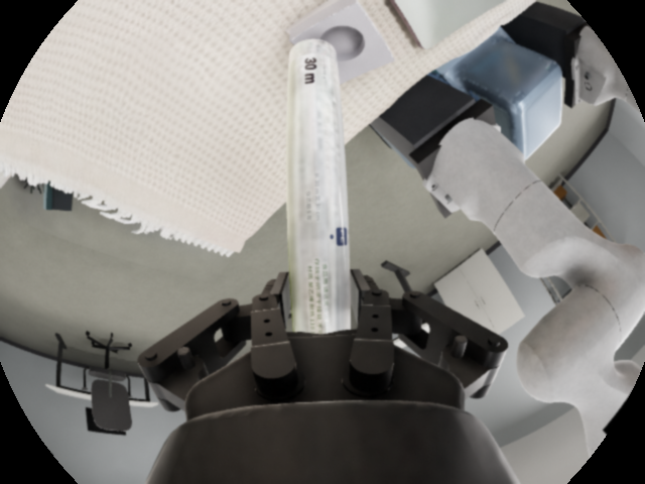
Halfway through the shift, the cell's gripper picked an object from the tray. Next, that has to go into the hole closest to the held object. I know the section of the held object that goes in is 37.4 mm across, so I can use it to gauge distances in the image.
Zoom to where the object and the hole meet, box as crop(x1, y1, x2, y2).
crop(230, 0, 440, 210)
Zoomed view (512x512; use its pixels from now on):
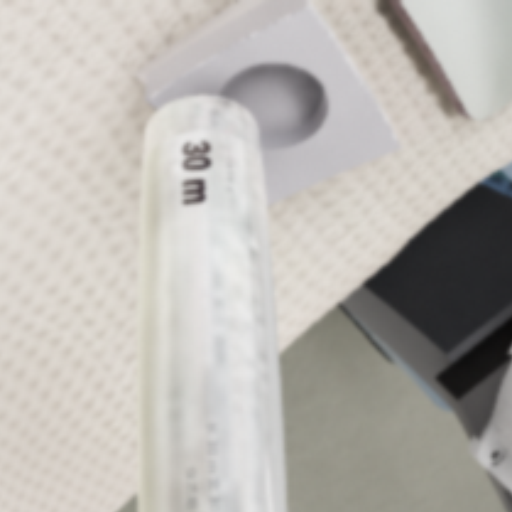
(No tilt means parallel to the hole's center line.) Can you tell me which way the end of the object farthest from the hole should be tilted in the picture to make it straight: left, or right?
Right
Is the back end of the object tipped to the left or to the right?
left
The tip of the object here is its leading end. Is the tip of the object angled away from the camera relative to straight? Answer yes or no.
no
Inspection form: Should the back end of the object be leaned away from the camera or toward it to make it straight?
The back end should be leaned 12° toward the camera.
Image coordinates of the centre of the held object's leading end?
(201, 131)
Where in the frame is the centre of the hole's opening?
(272, 108)
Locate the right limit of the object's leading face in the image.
(257, 126)
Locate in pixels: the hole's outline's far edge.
(275, 149)
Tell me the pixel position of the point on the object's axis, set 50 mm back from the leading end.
(204, 247)
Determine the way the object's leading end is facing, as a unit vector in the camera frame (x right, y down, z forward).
[-0.03, -1.00, -0.02]
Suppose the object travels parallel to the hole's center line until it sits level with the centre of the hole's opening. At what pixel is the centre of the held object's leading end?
(200, 115)
